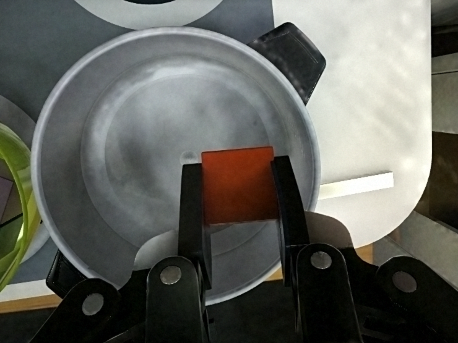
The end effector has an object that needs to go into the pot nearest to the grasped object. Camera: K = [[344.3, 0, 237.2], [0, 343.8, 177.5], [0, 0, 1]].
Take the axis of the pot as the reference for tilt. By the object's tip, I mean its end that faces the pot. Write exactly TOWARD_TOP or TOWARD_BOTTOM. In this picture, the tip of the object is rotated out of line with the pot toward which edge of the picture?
TOWARD_BOTTOM

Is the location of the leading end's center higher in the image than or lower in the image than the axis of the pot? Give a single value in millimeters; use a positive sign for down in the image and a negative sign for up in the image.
3

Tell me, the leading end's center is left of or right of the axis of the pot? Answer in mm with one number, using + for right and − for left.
26
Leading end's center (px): (241, 192)
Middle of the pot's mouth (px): (179, 179)
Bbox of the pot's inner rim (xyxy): [36, 33, 313, 303]
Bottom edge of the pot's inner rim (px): (184, 303)
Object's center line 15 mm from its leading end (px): (240, 188)
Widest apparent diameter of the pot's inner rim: 279 px
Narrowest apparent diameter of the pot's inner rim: 268 px
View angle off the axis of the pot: 13 degrees
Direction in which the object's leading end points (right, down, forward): [0.04, 0.15, 0.99]

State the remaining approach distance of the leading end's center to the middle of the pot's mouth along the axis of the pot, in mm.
Unclear from nearly end-on: about 9 to 25 mm. A look from the side would settle it.
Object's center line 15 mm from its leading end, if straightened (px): (245, 202)
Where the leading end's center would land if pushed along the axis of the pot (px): (239, 185)
